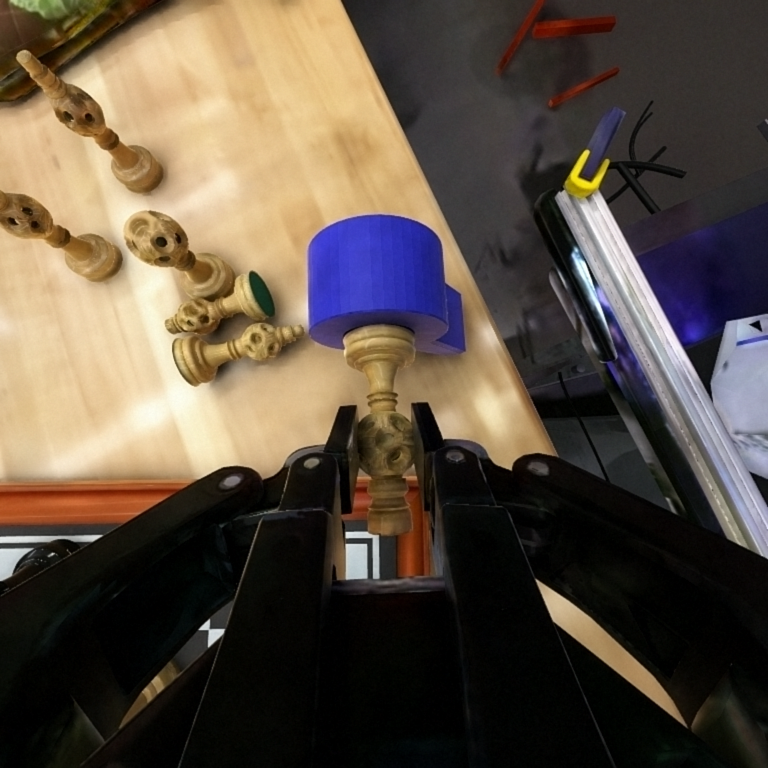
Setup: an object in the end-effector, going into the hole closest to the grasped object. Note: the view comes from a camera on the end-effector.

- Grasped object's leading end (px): (379, 341)
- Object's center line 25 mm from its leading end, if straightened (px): (382, 398)
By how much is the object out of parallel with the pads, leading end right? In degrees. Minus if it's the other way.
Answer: 0
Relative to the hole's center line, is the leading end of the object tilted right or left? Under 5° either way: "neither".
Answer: neither
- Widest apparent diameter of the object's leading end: 72 px
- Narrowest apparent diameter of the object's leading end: 30 px
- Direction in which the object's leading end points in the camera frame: [-0.05, -0.96, 0.28]
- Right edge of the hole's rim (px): (414, 334)
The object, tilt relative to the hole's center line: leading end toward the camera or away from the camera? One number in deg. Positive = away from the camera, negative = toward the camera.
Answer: 9
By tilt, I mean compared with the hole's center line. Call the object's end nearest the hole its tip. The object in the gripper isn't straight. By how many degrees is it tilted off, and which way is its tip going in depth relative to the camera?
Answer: 9°, tip away from the camera
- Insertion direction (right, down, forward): [-0.05, -0.99, 0.12]
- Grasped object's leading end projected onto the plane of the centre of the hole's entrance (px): (378, 332)
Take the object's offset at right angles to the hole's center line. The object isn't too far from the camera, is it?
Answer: No, it isn't.
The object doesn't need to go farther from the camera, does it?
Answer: Yes, it does.
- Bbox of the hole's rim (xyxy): [343, 324, 414, 344]
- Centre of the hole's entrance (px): (379, 335)
